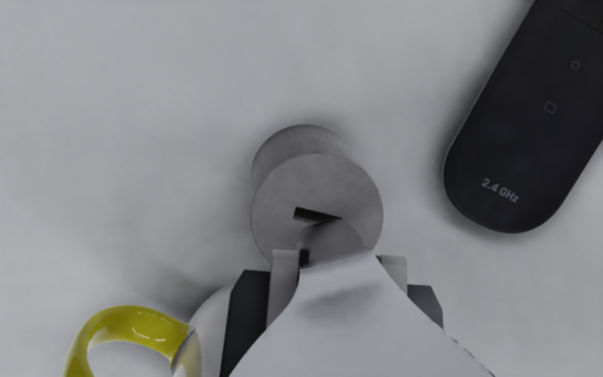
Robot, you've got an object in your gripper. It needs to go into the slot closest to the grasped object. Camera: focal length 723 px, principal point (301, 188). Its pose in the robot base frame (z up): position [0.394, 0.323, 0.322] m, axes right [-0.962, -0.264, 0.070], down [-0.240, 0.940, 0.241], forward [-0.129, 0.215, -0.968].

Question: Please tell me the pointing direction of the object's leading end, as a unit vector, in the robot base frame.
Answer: [-0.13, 0.20, -0.97]
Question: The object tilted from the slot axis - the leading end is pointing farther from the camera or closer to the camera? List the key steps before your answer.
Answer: If it were straight, the object would be seen about 18° from end-on
It's seen about 4° from end-on
Its tail end leans 18 - 4 = 14° closer to the camera, so its leading end points farther from the camera
=> farther
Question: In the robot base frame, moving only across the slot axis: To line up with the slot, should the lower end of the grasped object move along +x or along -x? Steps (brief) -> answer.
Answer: Move right ≈ -0.2 mm, along [-0.84, -0.54, 0.00]
Move farther from the camera ≈ -3.0 mm, along [-0.54, 0.84, 0.00]
x: -0.2 × -0.84 + -3.0 × -0.54 = 1.8 mm
=> +x
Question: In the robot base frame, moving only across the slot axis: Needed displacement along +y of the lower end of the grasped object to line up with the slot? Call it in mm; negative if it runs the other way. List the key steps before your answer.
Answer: Move right ≈ -0.2 mm, along [-0.84, -0.54, 0.00]
Move farther from the camera ≈ -3.0 mm, along [-0.54, 0.84, 0.00]
y: -0.2 × -0.54 + -3.0 × 0.84 = -2.4 mm
=> -2.4
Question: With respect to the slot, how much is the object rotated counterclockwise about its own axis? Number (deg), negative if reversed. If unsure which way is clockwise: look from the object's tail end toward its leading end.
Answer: 29
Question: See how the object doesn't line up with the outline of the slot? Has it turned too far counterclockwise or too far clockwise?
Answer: counterclockwise
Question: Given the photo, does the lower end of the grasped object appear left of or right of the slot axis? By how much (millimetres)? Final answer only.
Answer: 0.2 mm right
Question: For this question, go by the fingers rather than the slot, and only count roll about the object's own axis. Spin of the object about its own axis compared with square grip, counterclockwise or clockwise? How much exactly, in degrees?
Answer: 19° counterclockwise
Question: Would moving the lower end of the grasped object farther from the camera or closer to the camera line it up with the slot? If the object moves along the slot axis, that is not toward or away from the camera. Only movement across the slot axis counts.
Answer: closer
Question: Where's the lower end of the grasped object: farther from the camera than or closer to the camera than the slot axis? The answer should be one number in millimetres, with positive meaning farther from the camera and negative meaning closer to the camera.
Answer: 3.0
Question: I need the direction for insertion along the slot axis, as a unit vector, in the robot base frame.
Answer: [0.00, 0.00, -1.00]
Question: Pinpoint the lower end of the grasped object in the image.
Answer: (321, 227)
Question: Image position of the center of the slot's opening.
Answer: (317, 218)
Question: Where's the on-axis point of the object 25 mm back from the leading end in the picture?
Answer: (322, 233)
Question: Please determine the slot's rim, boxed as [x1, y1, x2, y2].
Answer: [292, 206, 342, 230]
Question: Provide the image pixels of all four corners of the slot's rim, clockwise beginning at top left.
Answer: (296, 206), (342, 217), (338, 230), (292, 219)
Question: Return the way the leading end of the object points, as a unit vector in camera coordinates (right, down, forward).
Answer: [0.01, -0.01, 1.00]
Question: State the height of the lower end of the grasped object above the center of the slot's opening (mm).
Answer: 1.3
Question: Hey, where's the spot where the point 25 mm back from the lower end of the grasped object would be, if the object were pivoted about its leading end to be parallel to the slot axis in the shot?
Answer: (329, 253)
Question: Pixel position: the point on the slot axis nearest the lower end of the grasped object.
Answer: (317, 219)
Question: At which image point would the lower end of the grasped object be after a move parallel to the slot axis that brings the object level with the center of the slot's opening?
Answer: (320, 226)
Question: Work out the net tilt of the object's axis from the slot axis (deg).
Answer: 14
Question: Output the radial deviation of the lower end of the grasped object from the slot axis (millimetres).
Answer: 3.0
